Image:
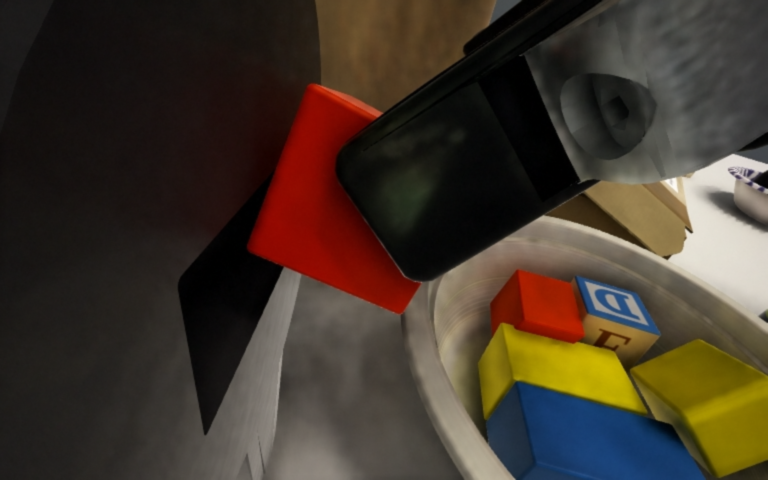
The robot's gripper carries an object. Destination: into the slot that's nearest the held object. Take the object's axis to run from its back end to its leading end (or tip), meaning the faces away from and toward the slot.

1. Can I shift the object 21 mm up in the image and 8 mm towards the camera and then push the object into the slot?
Not yet. That move goes the wrong way. Tilt the object's back end 15.4 deg up in the image and 4.3 deg towards the camera, pivoting on its leading end. Twist it 9.1 deg counterclockwise, as seen from its back end. Shift the object 21 mm down in the image and 8 mm towards the camera. Then guide it straight in.
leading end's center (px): (312, 148)
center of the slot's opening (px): (270, 241)
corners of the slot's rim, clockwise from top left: (307, 131), (301, 229), (204, 438), (176, 281)
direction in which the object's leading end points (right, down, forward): [-0.89, -0.41, -0.18]
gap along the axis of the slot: 4 mm
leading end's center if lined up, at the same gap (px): (291, 245)
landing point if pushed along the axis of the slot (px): (293, 145)
